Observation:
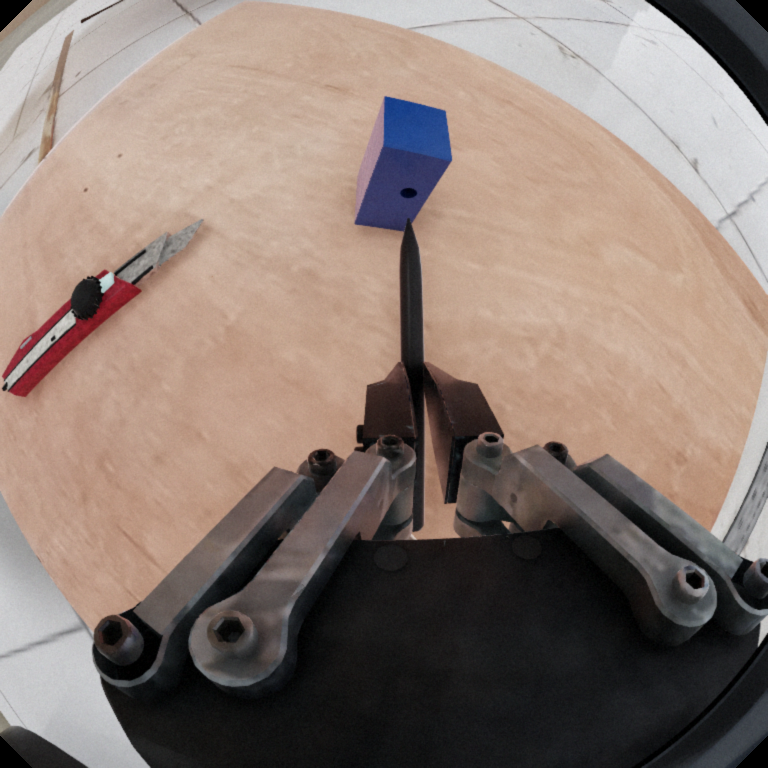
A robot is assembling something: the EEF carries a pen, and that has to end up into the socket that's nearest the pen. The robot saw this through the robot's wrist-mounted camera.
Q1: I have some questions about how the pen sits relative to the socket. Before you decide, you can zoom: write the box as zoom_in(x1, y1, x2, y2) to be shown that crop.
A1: zoom_in(340, 160, 490, 310)
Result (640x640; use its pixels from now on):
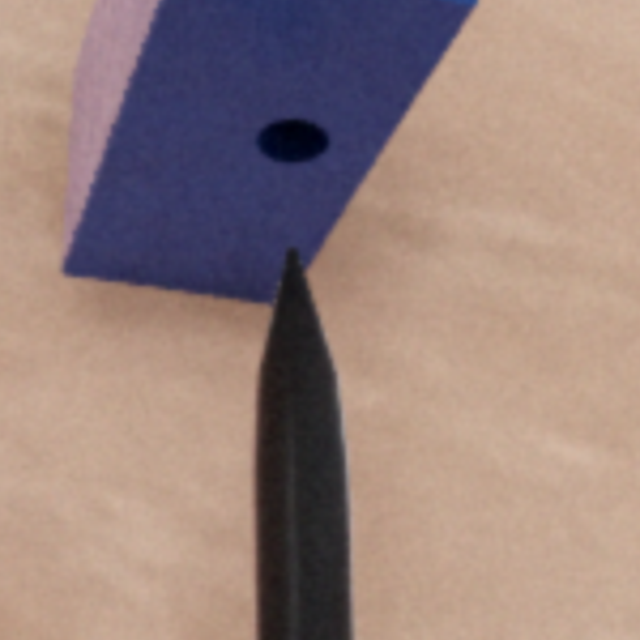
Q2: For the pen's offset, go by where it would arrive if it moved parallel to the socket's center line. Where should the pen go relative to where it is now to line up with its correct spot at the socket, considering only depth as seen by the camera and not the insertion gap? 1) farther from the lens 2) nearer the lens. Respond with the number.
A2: 1
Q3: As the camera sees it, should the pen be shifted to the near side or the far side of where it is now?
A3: the far side
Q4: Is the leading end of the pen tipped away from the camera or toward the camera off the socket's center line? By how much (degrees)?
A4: Toward, 7°
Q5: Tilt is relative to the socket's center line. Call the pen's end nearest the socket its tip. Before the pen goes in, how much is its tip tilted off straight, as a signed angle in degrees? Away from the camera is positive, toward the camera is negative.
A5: -7°
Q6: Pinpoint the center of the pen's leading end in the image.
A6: (292, 249)
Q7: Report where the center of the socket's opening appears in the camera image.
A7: (292, 141)
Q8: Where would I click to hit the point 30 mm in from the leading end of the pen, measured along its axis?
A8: (301, 538)
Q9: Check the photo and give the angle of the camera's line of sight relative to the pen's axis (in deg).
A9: 62°
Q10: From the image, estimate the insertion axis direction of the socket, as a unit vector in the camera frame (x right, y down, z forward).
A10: [0.01, -0.99, 0.14]
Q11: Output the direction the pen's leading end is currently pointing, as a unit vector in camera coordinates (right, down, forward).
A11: [-0.01, -1.00, 0.03]
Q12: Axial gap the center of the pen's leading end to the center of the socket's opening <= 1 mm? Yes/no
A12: No
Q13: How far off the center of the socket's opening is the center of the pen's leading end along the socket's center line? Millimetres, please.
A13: 15.2 mm
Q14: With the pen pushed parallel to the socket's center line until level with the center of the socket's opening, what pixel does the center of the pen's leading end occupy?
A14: (290, 130)
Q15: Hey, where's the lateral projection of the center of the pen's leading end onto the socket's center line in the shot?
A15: (295, 259)
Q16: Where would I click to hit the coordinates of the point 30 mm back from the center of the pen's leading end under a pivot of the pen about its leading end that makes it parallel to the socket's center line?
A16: (296, 524)
